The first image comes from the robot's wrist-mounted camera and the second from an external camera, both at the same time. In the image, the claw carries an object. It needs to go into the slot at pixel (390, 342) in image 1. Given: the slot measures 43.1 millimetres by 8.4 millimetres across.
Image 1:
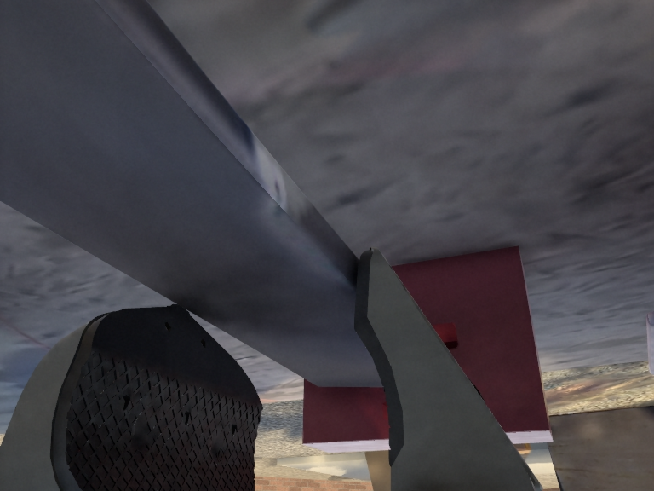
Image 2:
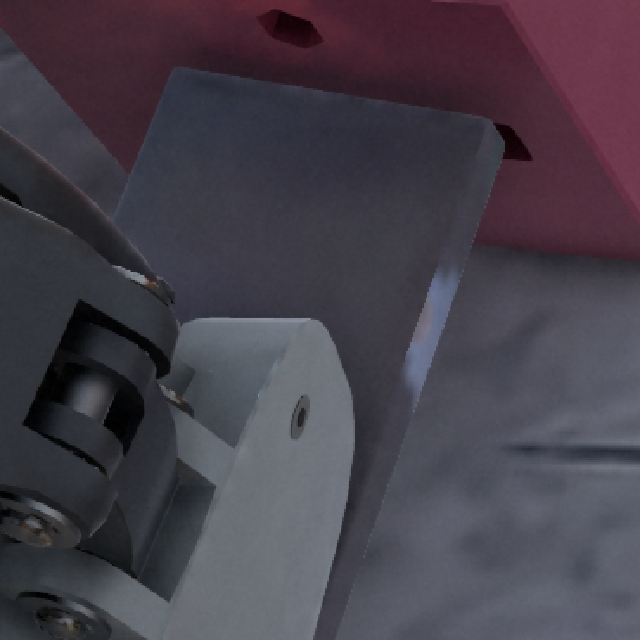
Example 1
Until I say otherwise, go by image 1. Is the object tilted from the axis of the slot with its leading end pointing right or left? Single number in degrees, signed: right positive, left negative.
-0.5
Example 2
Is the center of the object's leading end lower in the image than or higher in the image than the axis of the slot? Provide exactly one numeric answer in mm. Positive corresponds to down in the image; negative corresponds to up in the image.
11.8
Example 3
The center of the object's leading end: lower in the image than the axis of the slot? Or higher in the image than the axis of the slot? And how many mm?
lower, 11.8 mm
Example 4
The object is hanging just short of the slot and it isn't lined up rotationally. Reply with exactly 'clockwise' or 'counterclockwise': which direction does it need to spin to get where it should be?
counterclockwise
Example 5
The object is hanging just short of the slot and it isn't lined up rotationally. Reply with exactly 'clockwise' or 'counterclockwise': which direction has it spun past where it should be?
clockwise
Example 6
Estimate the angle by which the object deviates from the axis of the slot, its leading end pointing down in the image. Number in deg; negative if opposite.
0.5
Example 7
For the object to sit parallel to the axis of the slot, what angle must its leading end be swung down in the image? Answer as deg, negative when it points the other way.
-0.5
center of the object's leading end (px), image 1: (379, 377)
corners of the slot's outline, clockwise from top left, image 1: (329, 337), (455, 322), (458, 347), (329, 361)
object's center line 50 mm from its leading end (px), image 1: (320, 327)
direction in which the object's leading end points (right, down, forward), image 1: [0.37, 0.43, 0.83]
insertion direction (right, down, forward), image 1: [0.37, 0.42, 0.83]
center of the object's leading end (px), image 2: (339, 99)
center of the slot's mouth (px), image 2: (363, 128)
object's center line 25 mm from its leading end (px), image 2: (268, 287)
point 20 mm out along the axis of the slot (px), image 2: (309, 273)
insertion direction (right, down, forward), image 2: [0.28, -0.88, 0.39]
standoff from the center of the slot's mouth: 3.0 mm
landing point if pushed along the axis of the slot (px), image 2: (348, 77)
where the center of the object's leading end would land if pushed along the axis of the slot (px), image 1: (382, 379)
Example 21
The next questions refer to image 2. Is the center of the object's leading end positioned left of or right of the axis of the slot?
left
